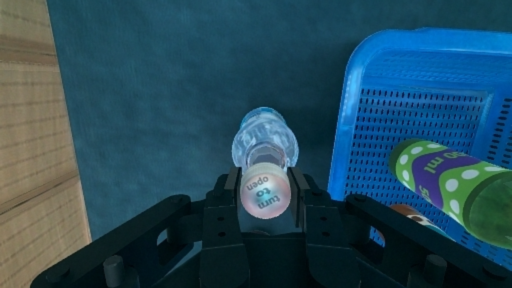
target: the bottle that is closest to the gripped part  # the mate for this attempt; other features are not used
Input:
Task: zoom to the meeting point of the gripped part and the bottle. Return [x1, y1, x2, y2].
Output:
[210, 120, 310, 220]
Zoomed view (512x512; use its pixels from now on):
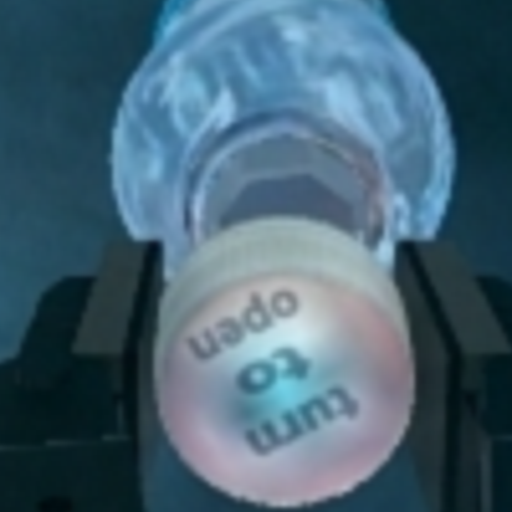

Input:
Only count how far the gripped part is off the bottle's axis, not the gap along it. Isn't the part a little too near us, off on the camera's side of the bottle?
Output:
No

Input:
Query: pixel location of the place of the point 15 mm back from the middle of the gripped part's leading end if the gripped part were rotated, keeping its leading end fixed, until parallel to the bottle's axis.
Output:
(282, 387)

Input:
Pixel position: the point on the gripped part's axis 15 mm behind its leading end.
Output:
(285, 386)

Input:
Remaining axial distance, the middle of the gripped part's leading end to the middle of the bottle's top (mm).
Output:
25 mm

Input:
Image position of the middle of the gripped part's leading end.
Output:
(280, 333)

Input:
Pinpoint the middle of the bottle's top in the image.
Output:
(288, 247)

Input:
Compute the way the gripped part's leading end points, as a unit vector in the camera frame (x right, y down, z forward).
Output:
[0.00, -0.23, 0.97]

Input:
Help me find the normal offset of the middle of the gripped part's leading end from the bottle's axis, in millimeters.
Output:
3 mm
